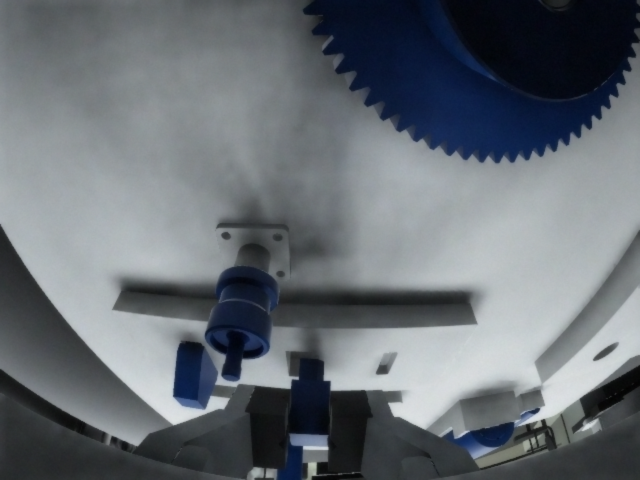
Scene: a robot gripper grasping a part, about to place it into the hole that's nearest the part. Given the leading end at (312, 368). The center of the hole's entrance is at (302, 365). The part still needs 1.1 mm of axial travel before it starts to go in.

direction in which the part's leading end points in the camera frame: [0.03, -0.67, 0.74]
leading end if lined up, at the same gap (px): (302, 368)
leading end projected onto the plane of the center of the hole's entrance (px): (312, 365)
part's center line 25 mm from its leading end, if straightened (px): (310, 439)
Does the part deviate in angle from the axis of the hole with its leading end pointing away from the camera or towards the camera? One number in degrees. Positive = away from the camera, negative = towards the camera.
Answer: -2
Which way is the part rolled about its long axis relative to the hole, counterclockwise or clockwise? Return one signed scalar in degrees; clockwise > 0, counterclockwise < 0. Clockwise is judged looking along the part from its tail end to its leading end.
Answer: 0
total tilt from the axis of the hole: 2 deg
